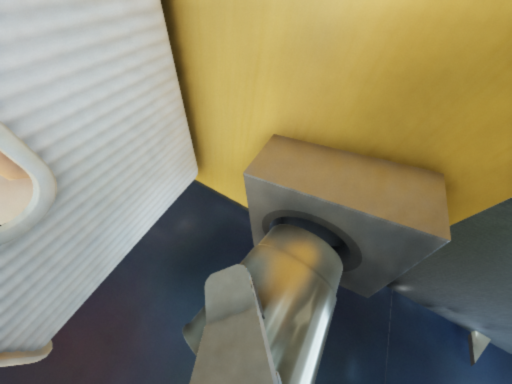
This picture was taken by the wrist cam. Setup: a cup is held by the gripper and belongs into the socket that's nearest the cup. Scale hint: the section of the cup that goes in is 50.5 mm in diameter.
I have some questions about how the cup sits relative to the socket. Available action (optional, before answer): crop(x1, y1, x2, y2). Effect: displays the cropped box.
crop(230, 170, 420, 360)
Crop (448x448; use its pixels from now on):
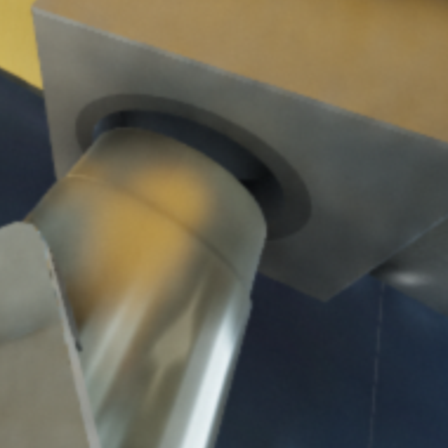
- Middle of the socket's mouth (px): (180, 173)
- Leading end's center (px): (176, 184)
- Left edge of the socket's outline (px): (92, 135)
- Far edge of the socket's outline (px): (165, 210)
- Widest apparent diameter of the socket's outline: 205 px
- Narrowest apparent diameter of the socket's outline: 93 px
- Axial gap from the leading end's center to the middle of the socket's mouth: 4 mm
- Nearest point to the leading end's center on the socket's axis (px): (175, 184)
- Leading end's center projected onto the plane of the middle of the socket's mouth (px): (180, 173)
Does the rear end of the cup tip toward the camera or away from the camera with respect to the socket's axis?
Away
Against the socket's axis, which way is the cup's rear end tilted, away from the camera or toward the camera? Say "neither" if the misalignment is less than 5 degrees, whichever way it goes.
neither
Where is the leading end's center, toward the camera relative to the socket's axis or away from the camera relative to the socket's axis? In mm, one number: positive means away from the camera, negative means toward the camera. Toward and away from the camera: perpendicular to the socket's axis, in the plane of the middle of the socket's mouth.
0
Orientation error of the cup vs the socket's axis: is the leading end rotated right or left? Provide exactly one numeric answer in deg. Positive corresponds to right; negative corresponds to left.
6
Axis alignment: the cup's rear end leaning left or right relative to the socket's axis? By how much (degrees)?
6 degrees left
